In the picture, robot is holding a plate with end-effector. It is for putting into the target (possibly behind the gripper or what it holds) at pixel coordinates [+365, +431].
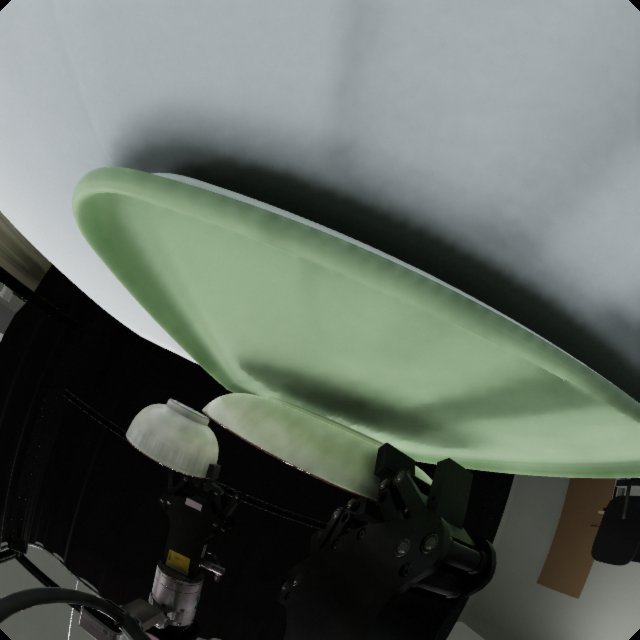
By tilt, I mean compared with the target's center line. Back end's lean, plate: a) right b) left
b
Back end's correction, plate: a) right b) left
a
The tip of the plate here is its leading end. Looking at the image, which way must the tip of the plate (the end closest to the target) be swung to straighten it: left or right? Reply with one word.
left
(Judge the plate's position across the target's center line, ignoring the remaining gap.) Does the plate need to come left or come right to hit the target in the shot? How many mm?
Right, 19 mm
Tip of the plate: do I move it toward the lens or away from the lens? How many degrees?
Toward the lens, 2°
